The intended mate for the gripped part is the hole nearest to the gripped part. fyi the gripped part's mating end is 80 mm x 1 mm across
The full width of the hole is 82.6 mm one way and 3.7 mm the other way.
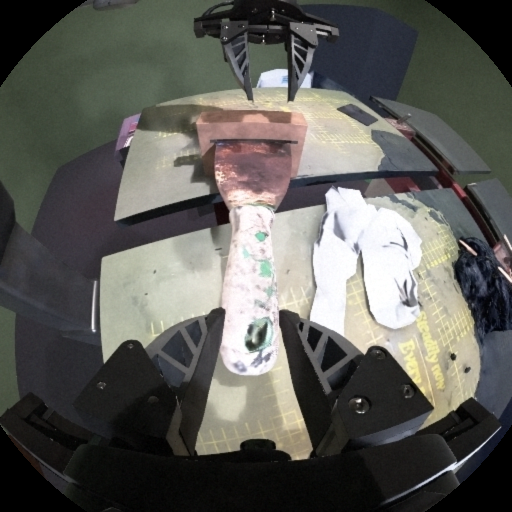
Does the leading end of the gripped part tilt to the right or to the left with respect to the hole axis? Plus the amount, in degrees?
1° right
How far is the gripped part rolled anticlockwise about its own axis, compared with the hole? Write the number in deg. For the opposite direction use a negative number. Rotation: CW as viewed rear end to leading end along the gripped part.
-1
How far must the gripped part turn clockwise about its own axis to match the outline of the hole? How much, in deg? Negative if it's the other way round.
-1
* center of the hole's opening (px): (254, 140)
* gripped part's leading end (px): (253, 141)
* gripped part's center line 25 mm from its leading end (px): (253, 153)
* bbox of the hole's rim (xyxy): [216, 139, 291, 143]
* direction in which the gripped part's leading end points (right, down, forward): [0.00, -0.87, 0.49]
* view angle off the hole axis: 30°
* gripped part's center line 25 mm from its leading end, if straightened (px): (254, 154)
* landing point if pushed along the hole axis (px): (253, 140)
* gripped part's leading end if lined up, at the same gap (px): (254, 141)
